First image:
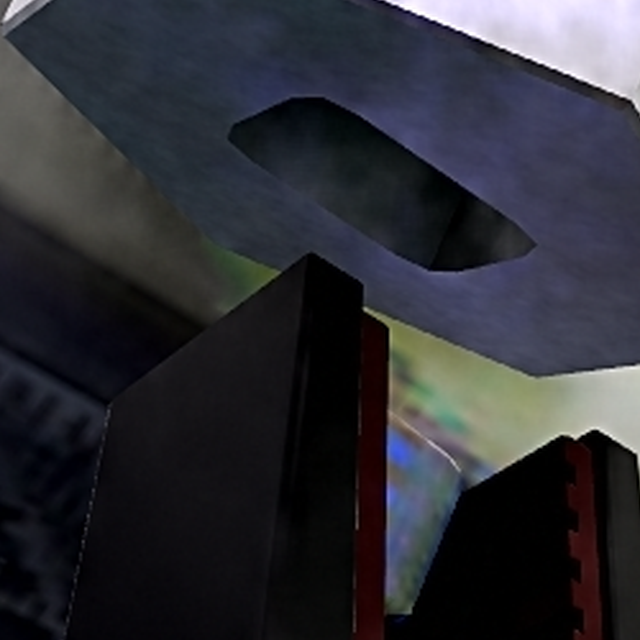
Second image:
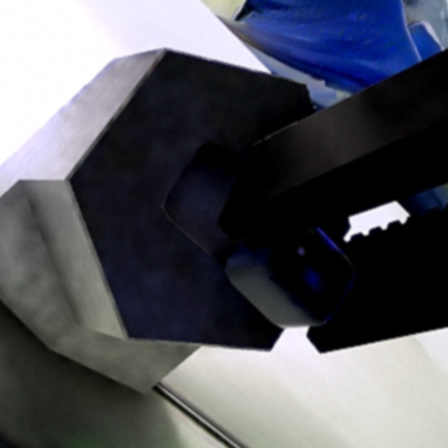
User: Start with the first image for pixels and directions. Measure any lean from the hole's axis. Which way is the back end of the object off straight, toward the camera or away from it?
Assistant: Toward the camera, by 9°.

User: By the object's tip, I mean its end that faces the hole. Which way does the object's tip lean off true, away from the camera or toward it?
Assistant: Away

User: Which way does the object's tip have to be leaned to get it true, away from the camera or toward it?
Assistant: Toward

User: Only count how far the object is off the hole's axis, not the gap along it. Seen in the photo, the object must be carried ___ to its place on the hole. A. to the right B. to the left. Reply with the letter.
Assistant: B

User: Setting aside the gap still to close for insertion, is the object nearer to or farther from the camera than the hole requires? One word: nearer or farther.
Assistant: farther

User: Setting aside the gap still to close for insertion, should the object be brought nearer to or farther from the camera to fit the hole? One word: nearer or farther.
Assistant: nearer

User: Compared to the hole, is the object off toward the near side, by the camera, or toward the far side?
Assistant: Toward the far side, 11.0 mm.

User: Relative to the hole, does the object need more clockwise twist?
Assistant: No.

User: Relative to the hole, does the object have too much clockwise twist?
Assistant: Yes.

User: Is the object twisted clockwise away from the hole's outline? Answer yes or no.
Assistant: Yes
